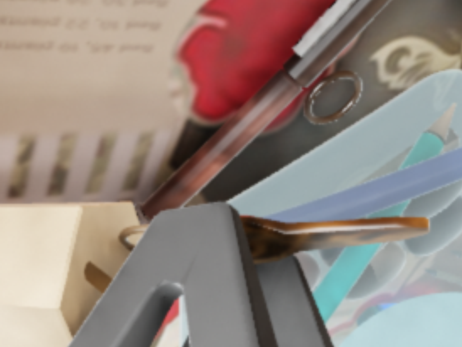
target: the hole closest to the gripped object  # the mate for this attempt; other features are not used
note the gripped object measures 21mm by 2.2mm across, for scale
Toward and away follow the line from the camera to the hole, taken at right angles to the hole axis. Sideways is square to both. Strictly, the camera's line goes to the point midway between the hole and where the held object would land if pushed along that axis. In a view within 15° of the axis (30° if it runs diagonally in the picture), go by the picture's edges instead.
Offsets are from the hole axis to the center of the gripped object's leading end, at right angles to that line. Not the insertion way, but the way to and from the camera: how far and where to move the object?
2.6 mm closer to the camera

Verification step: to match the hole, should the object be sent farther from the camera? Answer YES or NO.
NO

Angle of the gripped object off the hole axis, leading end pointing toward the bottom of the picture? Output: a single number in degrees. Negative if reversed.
0
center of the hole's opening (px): (114, 291)
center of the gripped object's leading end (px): (122, 244)
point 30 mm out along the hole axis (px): (276, 291)
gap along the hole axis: 0.3 mm
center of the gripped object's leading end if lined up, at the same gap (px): (115, 291)
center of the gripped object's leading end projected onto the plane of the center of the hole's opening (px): (121, 244)
